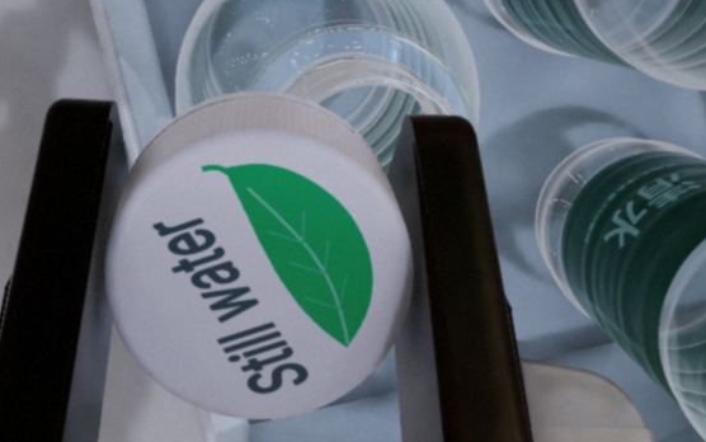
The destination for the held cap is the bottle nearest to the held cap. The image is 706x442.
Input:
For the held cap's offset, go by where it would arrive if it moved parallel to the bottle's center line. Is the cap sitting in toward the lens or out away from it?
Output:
out
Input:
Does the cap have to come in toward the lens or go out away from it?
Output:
in
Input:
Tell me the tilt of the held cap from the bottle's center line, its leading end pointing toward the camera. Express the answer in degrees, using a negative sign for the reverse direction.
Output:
+5
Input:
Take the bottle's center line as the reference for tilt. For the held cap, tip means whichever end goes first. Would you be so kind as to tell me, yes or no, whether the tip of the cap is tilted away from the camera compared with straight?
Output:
No
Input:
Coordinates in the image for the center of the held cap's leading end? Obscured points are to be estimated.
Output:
[257, 225]
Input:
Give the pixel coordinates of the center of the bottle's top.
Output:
[372, 172]
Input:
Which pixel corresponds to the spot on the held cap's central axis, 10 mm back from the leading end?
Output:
[258, 259]
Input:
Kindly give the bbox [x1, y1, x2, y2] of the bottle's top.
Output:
[269, 70, 475, 272]
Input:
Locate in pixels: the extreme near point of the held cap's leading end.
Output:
[217, 95]
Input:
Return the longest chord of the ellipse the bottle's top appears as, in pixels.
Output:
206 px
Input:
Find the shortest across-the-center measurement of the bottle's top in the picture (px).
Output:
201 px
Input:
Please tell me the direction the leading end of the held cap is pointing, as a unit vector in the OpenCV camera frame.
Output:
[0.00, -0.16, 0.99]
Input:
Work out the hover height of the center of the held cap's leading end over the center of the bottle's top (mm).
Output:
4.5 mm
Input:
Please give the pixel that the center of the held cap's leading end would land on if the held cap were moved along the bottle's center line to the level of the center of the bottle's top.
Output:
[256, 214]
